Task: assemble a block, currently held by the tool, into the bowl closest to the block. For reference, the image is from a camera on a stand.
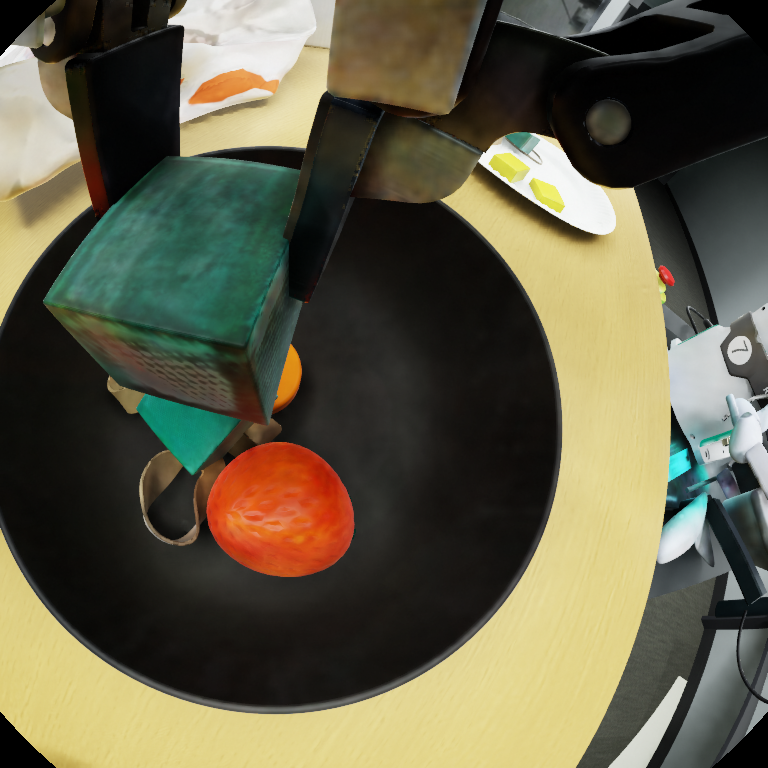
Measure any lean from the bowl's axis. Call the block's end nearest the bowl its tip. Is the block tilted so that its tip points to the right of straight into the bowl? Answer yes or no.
yes
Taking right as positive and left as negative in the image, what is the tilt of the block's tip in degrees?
2°
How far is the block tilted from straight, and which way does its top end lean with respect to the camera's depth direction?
3 degrees, top end away from the camera
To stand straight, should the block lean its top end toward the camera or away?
toward
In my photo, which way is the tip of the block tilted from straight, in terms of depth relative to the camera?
Toward the camera
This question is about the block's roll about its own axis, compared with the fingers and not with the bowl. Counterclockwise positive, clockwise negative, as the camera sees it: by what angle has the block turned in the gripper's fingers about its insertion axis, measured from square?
5°
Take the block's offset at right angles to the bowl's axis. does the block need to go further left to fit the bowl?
no
